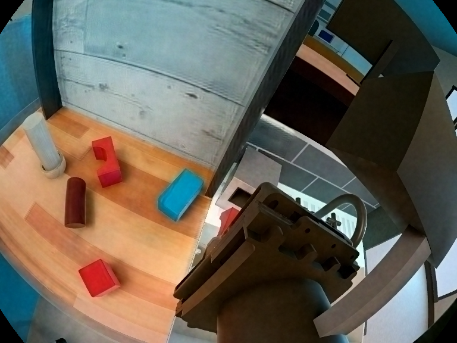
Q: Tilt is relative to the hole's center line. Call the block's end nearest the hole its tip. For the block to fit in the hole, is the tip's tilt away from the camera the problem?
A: No
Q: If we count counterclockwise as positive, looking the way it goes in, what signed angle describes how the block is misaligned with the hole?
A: -9°
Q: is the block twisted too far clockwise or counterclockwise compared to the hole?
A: clockwise
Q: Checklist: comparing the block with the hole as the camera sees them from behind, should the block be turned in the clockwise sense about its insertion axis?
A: No
